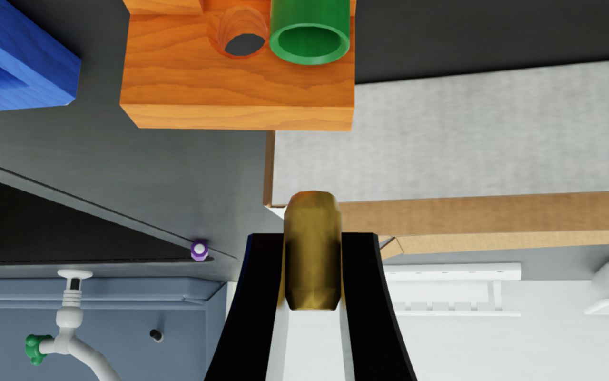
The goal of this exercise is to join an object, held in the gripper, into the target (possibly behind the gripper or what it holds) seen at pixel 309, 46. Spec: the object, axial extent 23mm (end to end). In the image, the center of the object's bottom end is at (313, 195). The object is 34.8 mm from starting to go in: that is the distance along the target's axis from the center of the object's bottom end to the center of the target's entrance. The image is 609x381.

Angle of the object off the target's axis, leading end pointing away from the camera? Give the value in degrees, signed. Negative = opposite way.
-0.8
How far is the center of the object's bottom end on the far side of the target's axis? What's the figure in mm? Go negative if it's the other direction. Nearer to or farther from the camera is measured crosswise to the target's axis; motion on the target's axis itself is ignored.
-2.1
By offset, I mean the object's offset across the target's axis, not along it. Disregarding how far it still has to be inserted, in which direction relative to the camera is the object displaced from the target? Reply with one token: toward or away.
toward
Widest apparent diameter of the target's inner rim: 68 px
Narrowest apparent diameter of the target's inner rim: 35 px
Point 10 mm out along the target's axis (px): (308, 87)
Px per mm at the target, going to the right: 4.5
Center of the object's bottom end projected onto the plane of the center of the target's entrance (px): (316, 41)
